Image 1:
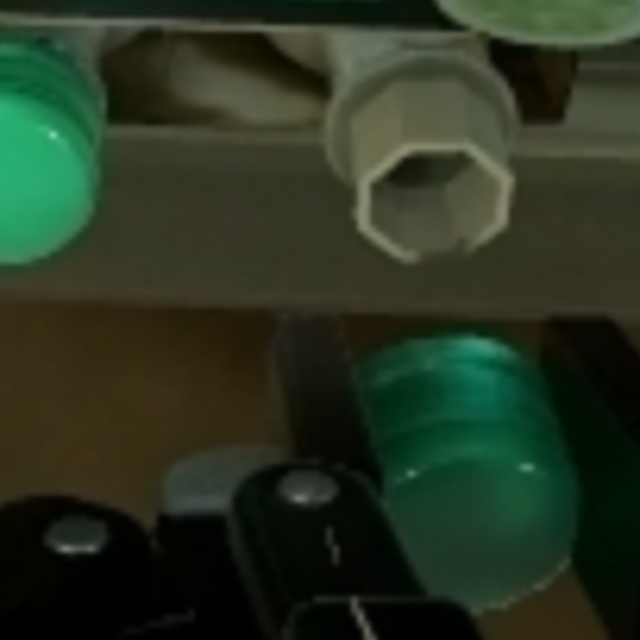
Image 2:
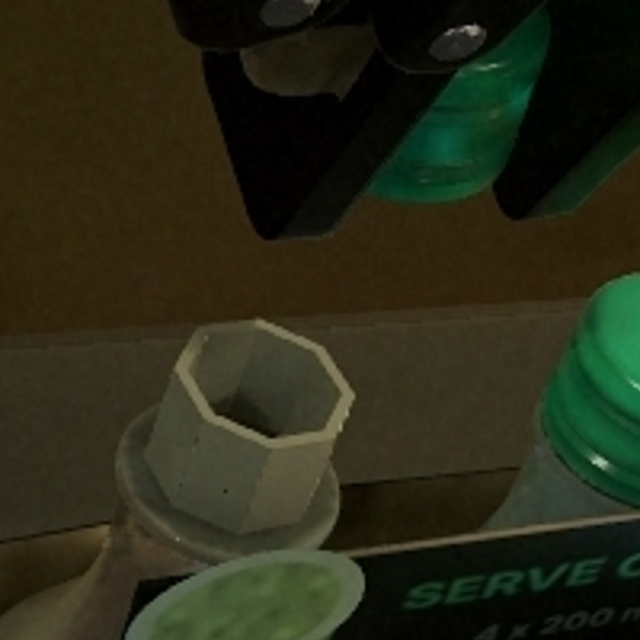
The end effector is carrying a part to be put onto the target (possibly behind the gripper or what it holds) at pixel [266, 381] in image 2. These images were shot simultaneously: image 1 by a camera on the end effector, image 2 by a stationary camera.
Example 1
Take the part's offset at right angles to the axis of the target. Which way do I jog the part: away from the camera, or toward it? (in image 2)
toward
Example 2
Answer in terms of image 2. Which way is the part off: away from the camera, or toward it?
away
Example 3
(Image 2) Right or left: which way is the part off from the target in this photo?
It's off to the right.
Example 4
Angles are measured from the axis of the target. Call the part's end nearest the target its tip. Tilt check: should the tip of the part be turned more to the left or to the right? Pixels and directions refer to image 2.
left
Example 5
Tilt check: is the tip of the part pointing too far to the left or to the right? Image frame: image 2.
right
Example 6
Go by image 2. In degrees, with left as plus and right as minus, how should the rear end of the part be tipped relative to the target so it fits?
-2°
